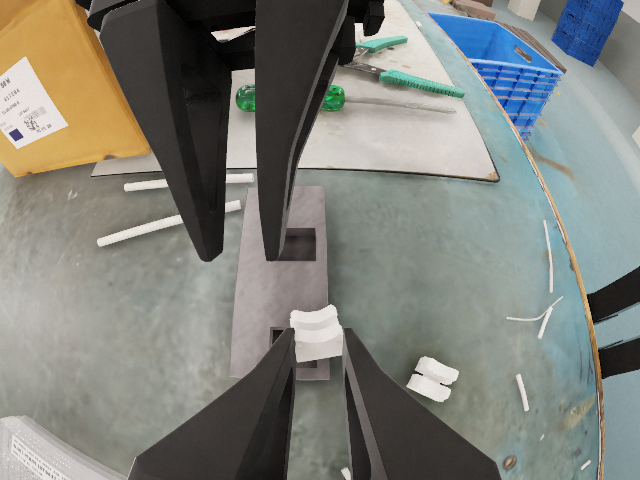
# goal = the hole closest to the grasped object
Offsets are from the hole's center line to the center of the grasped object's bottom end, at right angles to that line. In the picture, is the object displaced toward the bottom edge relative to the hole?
No
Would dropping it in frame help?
Yes
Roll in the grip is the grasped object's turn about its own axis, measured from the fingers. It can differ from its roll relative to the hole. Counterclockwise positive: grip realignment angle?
-11°
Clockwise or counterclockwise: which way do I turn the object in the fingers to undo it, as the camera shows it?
clockwise
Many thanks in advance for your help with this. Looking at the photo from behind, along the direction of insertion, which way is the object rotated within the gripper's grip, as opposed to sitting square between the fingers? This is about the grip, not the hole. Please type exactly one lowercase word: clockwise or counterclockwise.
counterclockwise
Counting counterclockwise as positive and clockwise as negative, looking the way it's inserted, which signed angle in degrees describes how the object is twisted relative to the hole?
10°
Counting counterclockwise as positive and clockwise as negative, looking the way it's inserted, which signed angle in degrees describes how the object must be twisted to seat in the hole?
-10°
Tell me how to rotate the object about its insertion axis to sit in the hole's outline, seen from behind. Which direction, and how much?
Clockwise, 10 degrees
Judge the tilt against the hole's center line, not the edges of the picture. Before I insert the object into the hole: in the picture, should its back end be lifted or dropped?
Dropped
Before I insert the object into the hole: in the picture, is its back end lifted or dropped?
Lifted
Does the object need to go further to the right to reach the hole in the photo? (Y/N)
N
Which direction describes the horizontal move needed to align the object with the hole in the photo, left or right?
Left
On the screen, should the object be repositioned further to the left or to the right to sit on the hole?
It should be repositioned further to the left.
